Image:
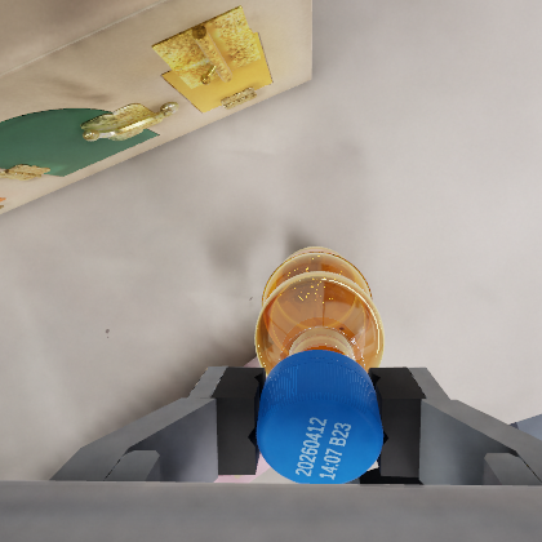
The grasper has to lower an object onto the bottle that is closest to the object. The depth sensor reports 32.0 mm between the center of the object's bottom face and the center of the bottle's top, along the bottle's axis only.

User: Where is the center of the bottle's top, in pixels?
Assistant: [321, 373]
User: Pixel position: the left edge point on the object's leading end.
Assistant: [263, 395]
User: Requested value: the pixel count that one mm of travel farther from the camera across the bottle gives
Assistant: 2.7
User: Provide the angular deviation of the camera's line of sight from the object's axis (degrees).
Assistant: 44
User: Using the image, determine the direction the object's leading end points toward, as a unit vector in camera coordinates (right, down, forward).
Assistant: [0.02, -0.32, 0.95]
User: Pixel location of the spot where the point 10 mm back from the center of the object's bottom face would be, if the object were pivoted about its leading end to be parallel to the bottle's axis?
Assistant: [319, 419]
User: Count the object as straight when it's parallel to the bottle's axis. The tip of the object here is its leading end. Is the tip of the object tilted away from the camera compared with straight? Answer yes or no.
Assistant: no
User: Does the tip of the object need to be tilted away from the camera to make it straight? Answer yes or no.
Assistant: yes
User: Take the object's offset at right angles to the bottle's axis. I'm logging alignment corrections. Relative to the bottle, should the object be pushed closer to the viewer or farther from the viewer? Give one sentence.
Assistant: It should be pushed farther from the viewer.
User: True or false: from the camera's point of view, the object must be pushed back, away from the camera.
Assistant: True
